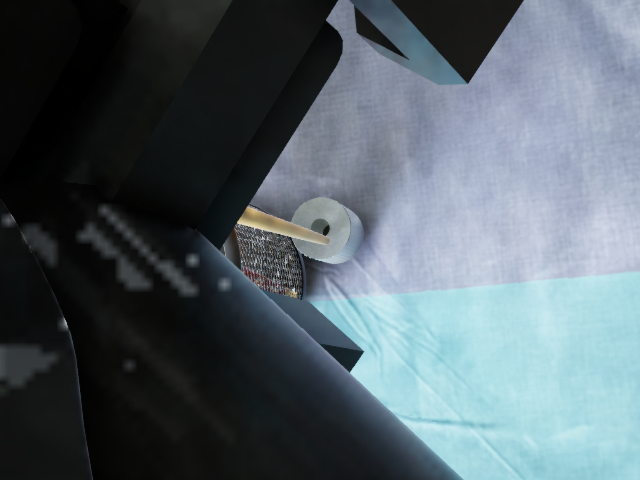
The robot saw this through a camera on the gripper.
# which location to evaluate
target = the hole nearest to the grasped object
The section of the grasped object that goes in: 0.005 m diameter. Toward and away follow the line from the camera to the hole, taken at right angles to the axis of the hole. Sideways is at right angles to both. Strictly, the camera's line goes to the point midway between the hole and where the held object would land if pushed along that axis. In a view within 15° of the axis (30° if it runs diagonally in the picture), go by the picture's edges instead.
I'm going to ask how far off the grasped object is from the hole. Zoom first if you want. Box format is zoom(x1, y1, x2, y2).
zoom(280, 170, 380, 270)
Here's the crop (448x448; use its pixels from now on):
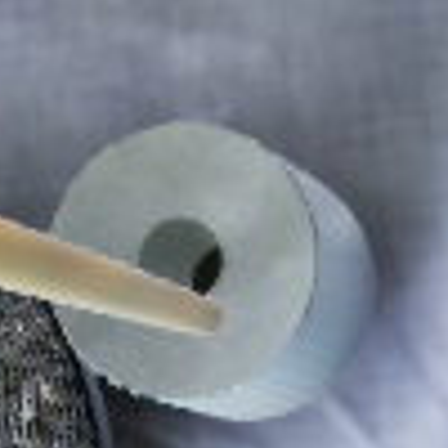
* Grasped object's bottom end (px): (208, 318)
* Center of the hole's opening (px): (180, 260)
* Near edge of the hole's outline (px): (219, 276)
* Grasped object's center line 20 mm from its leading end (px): (119, 290)
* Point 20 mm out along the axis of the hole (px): (127, 237)
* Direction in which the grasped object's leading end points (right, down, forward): [0.43, 0.13, 0.89]
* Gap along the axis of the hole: 5 mm
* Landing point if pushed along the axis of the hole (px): (220, 322)
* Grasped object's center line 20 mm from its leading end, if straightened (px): (157, 297)
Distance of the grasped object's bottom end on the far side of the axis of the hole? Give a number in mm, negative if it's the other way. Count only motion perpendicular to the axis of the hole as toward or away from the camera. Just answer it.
-6
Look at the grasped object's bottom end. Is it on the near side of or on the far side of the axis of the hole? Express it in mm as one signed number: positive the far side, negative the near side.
-6
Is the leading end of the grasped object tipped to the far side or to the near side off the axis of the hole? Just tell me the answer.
Near side
